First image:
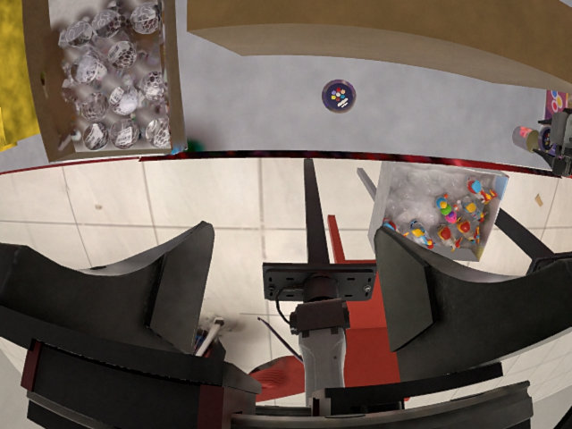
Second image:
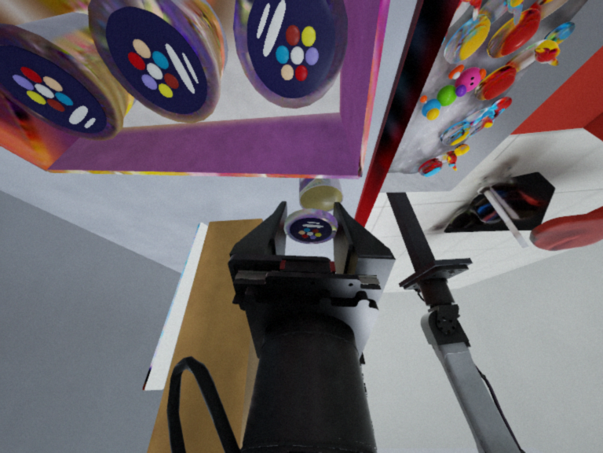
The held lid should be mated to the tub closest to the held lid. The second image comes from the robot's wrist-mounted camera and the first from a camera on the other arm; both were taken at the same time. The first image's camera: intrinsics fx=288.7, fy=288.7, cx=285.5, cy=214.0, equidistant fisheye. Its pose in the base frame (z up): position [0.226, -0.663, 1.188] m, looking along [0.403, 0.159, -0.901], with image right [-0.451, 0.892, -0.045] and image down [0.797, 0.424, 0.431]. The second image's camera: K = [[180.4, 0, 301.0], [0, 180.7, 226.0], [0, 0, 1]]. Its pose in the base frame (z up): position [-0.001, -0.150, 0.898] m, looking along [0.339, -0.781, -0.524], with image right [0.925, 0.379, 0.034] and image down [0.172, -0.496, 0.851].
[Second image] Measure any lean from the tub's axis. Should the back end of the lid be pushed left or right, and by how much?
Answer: Right, 4°
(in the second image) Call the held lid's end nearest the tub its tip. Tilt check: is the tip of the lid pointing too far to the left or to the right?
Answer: right
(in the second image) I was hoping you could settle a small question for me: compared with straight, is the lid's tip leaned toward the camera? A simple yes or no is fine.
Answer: No
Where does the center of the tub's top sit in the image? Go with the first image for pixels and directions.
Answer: (534, 141)
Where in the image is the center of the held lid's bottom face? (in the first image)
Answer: (545, 139)
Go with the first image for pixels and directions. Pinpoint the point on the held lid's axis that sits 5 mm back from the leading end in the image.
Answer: (548, 139)
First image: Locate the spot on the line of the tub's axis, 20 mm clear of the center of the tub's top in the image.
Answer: (541, 144)
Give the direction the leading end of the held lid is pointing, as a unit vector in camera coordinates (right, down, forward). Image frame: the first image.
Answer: [-0.03, -0.36, 0.93]
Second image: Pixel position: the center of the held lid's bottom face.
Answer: (310, 226)
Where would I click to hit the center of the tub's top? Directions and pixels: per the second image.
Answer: (321, 200)
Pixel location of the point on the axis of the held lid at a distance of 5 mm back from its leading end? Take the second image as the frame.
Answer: (310, 230)
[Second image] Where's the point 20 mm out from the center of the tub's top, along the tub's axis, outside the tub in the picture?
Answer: (323, 217)
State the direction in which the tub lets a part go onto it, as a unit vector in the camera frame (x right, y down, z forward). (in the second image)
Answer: [-0.03, -0.85, 0.52]
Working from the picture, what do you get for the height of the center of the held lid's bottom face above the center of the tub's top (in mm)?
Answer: 28.8 mm
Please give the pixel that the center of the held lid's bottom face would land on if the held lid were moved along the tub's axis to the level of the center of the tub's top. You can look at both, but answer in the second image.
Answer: (309, 201)
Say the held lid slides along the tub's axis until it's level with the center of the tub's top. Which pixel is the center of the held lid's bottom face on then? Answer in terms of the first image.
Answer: (535, 135)
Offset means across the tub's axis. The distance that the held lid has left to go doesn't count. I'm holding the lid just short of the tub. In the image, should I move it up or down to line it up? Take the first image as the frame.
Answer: down
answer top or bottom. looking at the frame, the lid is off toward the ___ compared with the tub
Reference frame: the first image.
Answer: top
